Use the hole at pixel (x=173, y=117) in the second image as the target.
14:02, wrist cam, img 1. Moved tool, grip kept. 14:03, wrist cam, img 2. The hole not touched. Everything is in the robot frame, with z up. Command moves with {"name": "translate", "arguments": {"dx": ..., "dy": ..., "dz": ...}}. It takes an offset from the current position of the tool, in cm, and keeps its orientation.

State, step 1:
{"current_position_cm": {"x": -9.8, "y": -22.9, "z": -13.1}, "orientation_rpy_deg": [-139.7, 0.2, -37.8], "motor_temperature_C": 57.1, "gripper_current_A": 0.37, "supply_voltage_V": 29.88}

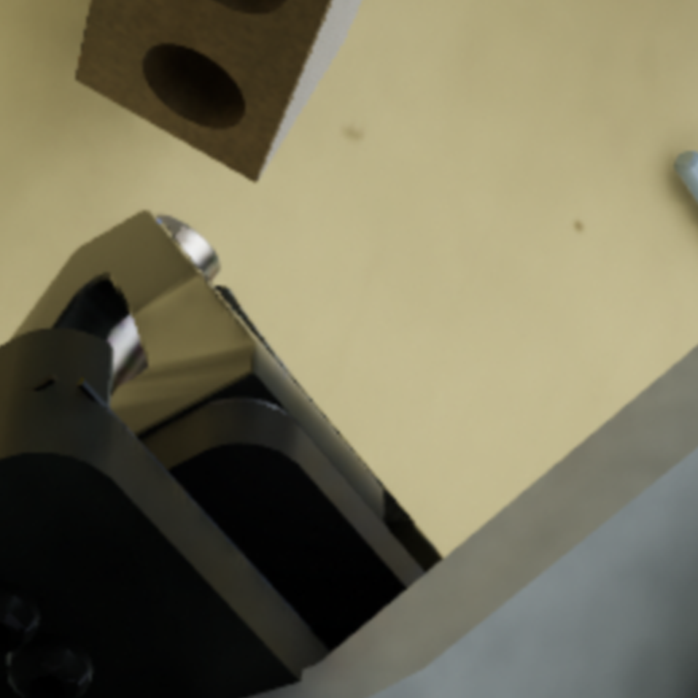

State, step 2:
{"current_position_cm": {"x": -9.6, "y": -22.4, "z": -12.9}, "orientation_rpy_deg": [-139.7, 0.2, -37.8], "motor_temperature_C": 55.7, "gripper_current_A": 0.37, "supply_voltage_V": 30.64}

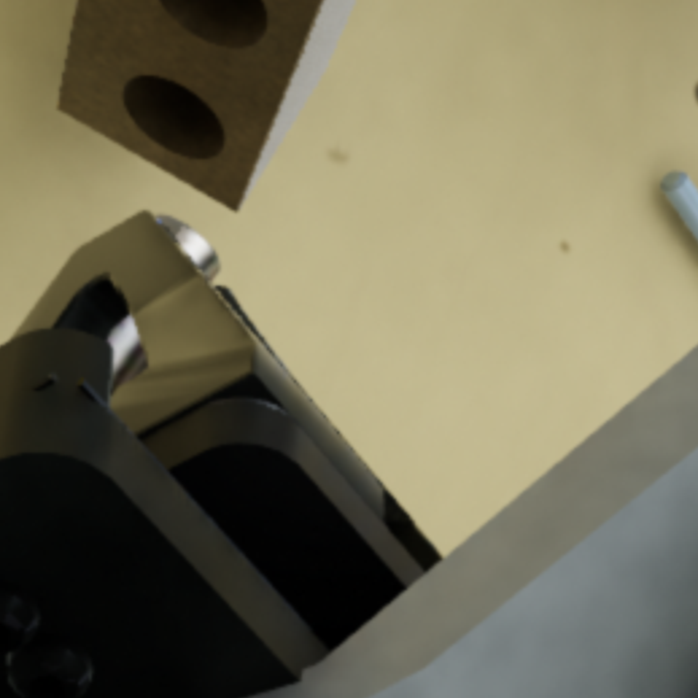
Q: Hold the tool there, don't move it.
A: {"name": "translate", "arguments": {"dx": 0.0, "dy": 0.0, "dz": 0.0}}
